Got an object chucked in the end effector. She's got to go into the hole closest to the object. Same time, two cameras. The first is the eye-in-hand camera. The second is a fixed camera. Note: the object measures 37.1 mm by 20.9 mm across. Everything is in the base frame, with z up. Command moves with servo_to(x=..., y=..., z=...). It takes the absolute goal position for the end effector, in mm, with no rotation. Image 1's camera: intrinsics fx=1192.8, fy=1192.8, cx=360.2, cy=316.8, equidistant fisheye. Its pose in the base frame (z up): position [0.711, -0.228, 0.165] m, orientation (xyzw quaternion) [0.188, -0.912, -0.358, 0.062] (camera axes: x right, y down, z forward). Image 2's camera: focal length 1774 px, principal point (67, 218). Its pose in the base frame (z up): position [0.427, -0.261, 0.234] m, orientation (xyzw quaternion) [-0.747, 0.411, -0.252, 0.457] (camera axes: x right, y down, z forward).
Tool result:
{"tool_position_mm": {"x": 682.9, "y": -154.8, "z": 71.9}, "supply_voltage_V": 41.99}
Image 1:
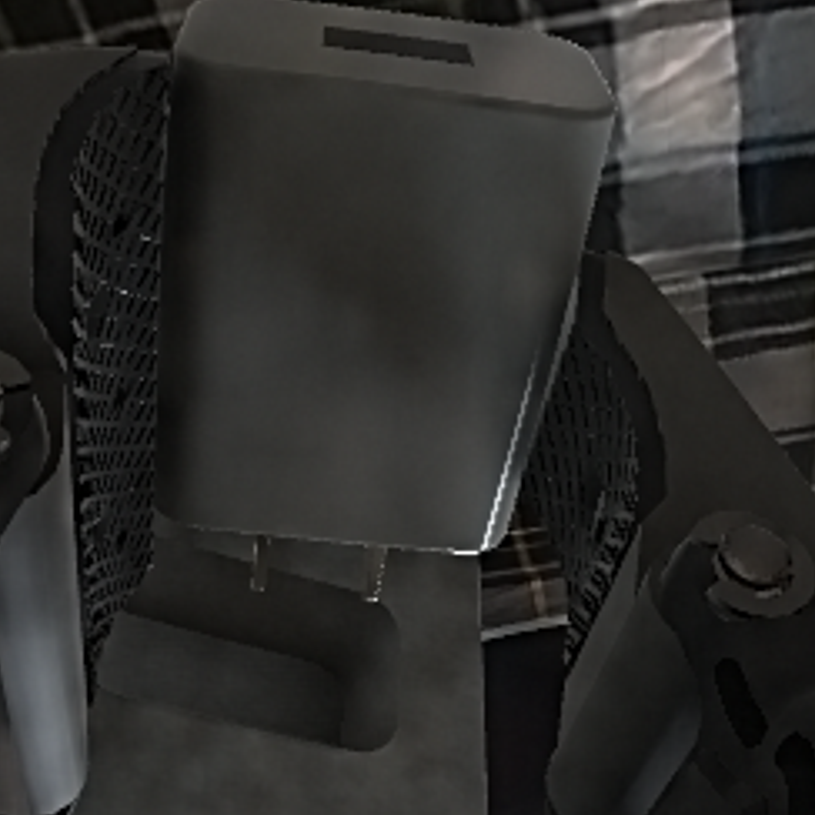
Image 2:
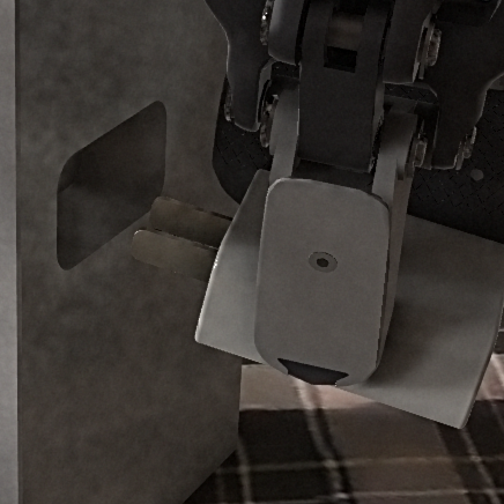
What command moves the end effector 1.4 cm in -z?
servo_to(x=682.9, y=-154.8, z=57.9)
